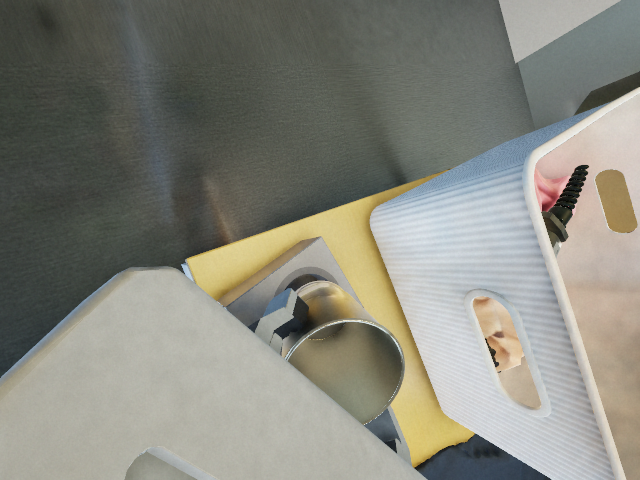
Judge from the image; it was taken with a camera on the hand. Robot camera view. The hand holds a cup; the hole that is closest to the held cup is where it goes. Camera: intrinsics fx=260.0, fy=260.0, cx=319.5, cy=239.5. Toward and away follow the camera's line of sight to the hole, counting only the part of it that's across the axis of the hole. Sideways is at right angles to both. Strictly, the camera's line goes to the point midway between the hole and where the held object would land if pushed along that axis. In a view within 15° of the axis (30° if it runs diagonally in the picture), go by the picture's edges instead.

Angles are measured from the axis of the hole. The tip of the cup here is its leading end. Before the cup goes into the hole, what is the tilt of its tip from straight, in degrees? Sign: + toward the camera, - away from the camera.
-11°
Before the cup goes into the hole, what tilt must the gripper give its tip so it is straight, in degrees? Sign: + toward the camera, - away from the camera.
+11°
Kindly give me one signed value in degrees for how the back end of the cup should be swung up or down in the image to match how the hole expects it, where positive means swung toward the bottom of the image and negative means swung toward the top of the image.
-23°
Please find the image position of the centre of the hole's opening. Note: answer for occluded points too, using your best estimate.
(310, 306)
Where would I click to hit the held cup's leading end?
(318, 309)
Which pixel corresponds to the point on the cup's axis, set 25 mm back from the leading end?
(325, 327)
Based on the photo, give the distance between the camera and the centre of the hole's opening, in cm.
21.3 cm
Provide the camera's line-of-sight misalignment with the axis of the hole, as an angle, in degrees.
28
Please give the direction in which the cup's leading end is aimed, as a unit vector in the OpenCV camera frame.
[-0.18, -0.21, 0.96]
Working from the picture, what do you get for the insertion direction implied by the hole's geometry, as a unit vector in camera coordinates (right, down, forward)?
[-0.49, 0.09, 0.87]
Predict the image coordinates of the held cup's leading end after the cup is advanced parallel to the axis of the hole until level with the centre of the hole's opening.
(310, 307)
